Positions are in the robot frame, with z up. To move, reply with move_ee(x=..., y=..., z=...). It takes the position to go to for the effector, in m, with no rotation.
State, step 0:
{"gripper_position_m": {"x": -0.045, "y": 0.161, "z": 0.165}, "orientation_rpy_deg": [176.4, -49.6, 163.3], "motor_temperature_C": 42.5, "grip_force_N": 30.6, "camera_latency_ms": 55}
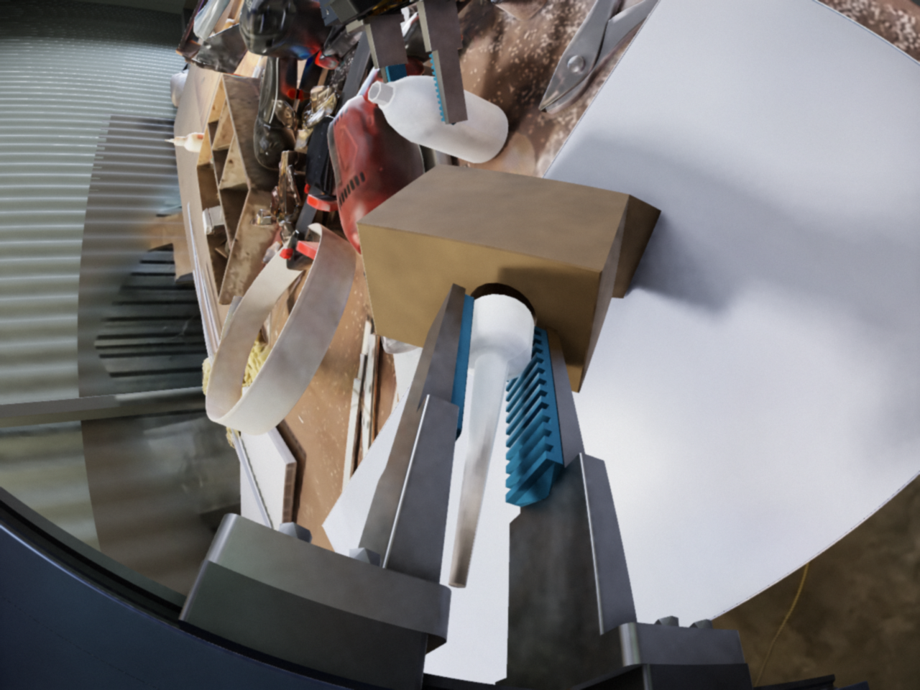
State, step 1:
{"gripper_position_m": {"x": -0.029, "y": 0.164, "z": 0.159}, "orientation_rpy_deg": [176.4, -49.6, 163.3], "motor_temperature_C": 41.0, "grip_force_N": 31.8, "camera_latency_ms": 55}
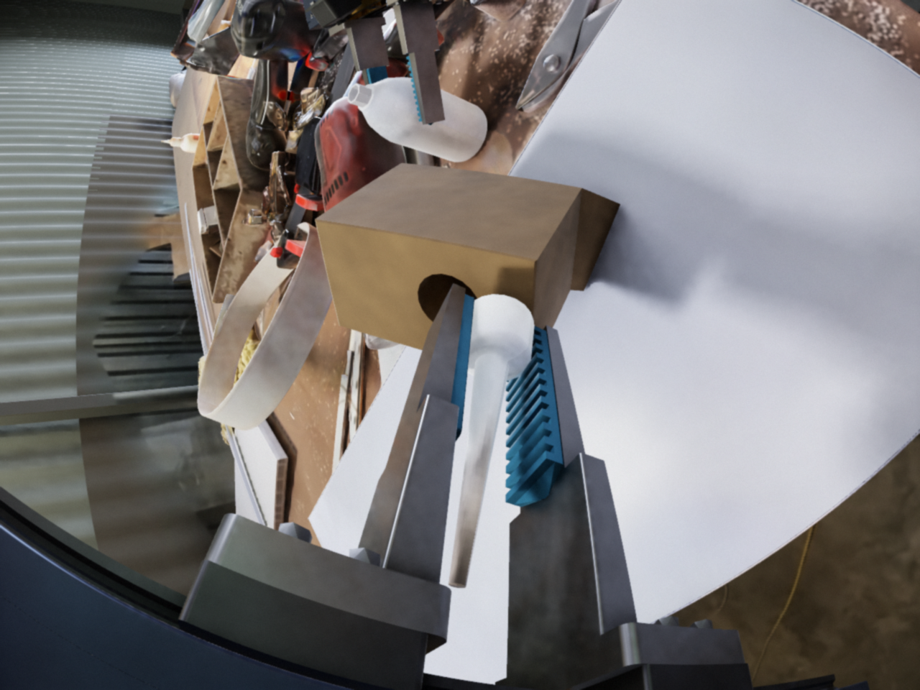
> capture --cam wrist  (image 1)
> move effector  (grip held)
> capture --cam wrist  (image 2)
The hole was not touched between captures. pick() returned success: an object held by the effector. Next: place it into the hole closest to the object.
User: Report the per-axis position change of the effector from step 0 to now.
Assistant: {"x": 0.016, "y": 0.003, "z": -0.006}

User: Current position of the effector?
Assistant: {"x": -0.029, "y": 0.164, "z": 0.159}

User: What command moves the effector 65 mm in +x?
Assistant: move_ee(x=0.036, y=0.164, z=0.159)
